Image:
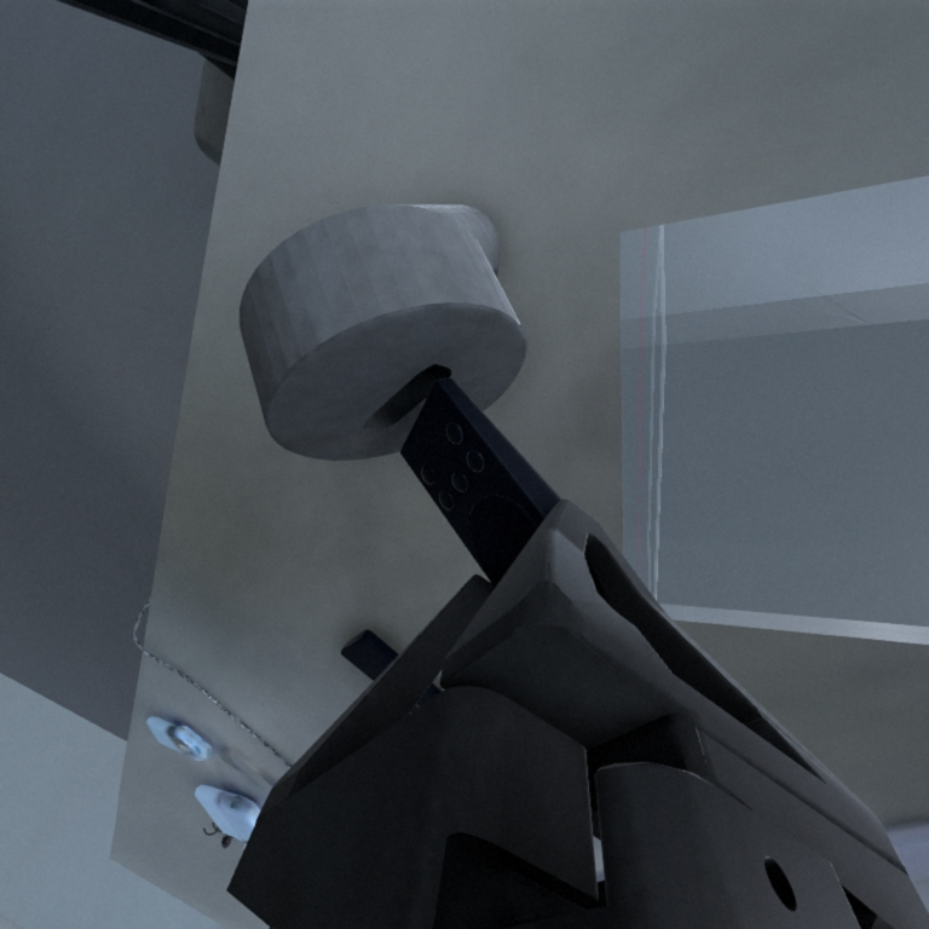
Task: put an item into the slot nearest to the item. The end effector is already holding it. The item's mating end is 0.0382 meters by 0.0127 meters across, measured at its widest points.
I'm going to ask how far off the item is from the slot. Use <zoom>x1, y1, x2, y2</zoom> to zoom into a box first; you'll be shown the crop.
<zoom>270, 280, 560, 570</zoom>
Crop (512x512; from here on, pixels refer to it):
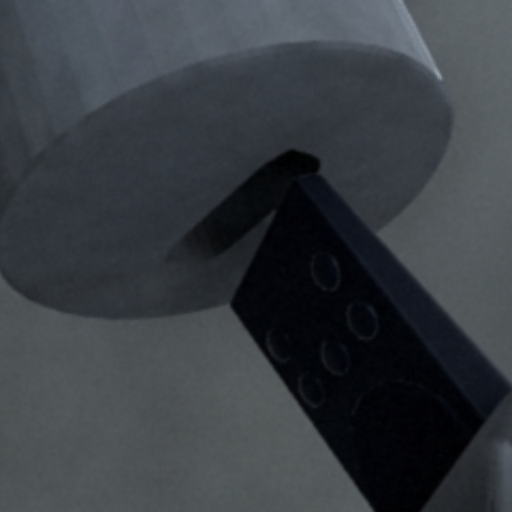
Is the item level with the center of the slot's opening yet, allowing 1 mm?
No
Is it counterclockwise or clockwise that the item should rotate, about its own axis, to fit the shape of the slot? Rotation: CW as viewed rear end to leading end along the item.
Clockwise
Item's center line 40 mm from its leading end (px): (398, 402)
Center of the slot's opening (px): (241, 212)
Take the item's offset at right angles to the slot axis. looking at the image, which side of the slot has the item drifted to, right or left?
right
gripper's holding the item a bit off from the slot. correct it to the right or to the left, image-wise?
to the left
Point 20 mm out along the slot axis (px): (275, 301)
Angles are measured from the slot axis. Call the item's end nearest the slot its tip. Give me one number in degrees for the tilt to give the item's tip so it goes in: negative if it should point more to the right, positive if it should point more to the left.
-14°
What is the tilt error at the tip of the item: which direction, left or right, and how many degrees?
Left, 14°
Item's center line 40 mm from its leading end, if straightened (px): (349, 430)
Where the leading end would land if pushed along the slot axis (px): (260, 205)
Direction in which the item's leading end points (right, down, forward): [-0.58, -0.76, 0.28]
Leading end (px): (274, 240)
